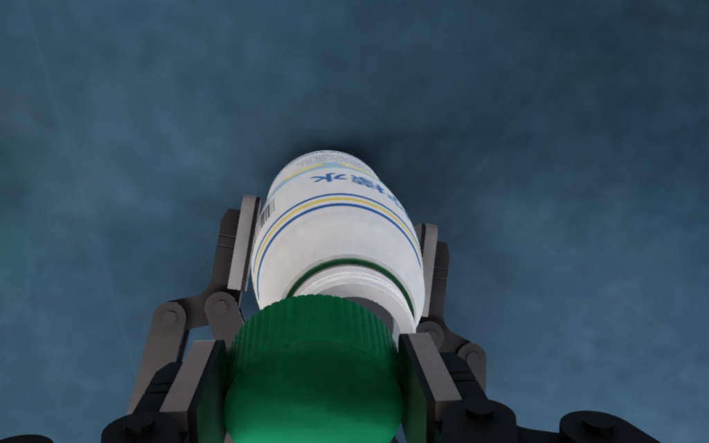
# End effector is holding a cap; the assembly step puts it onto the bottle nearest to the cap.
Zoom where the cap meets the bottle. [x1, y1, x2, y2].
[170, 130, 480, 440]
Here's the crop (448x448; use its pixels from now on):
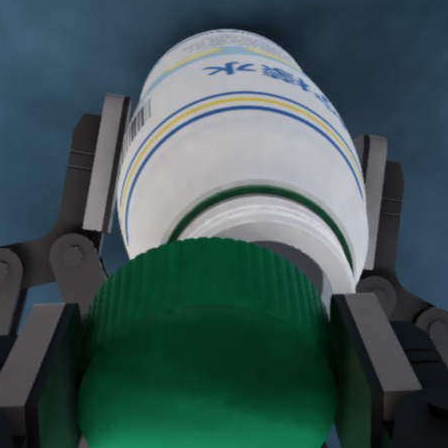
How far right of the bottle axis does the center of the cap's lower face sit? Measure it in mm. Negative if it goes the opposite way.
-10.0
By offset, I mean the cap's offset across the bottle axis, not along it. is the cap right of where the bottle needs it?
no
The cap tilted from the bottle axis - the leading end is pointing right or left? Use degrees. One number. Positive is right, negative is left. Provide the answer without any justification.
1
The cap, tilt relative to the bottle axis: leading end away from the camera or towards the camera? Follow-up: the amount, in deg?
15 degrees towards
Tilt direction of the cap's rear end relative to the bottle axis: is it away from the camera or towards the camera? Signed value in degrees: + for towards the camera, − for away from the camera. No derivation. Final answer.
-15
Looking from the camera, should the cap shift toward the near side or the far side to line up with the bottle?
Near side
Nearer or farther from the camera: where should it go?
nearer
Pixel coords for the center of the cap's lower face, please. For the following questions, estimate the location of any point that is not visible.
x=207, y=339
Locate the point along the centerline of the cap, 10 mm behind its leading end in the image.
x=208, y=379
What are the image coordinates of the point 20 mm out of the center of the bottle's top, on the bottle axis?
x=270, y=359
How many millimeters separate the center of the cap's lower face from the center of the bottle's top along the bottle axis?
8.2 mm
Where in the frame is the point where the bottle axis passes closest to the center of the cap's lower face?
x=265, y=328
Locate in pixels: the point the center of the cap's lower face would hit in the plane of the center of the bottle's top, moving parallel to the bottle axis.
x=206, y=320
